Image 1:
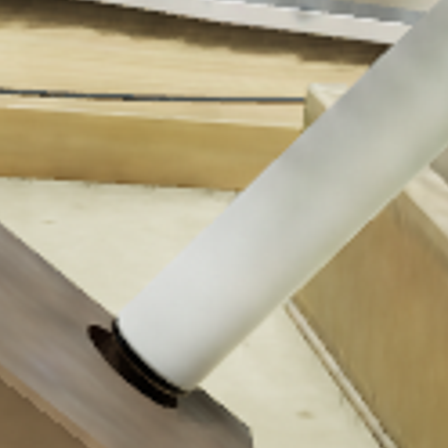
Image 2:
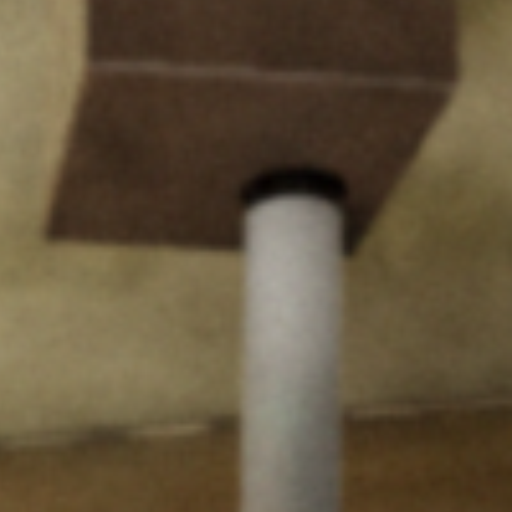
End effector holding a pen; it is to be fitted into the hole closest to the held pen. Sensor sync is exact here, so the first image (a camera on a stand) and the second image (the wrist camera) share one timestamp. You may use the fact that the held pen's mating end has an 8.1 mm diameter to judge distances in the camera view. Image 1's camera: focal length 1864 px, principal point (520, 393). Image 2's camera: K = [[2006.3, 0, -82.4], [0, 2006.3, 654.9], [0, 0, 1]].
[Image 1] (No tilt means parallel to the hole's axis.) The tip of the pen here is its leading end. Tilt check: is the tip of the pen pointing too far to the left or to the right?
left

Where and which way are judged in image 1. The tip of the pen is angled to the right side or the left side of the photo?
It is angled to the left side.
